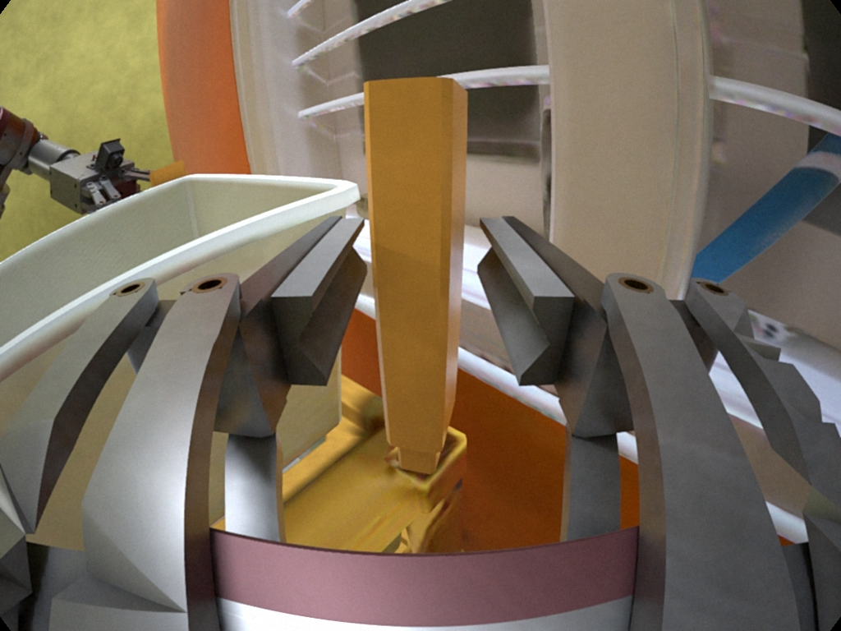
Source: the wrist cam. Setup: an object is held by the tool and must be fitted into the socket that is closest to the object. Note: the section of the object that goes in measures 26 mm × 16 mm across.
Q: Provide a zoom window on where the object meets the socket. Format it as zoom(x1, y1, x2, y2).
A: zoom(310, 250, 630, 570)
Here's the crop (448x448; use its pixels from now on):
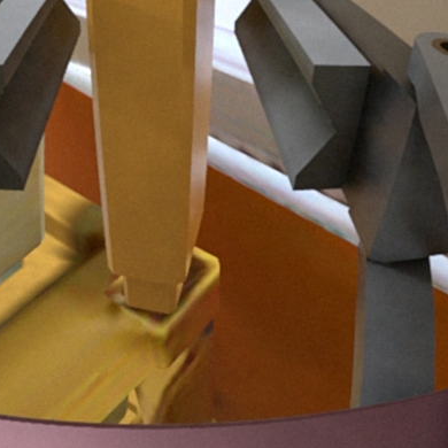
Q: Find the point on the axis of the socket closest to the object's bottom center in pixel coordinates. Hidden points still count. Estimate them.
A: (160, 266)
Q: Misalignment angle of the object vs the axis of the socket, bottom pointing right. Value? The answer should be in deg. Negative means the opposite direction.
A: -5
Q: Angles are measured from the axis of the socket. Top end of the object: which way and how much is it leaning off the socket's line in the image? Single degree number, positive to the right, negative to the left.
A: 5°
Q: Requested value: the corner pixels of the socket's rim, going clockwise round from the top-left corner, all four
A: (115, 291), (167, 243), (206, 264), (155, 317)
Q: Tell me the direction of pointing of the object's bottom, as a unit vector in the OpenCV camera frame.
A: [0.01, 0.87, 0.49]
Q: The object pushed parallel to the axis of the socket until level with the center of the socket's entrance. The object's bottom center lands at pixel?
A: (160, 290)
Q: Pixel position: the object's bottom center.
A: (158, 278)
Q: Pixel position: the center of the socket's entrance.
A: (161, 278)
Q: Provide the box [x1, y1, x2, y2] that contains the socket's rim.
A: [115, 243, 206, 317]
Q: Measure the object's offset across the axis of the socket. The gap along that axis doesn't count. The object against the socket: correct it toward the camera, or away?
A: away
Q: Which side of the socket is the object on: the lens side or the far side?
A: the lens side
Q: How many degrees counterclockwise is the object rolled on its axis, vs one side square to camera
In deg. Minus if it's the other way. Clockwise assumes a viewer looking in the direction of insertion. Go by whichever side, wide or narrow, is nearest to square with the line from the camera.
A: -14
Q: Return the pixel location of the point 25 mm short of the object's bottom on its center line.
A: (158, 224)
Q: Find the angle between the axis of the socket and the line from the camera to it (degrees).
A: 38
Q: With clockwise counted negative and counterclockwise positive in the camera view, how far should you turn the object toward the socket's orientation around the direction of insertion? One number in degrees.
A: -26°
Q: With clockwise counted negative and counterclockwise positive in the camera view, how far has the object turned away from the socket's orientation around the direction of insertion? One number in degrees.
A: +26°
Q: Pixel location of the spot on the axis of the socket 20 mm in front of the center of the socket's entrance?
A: (156, 239)
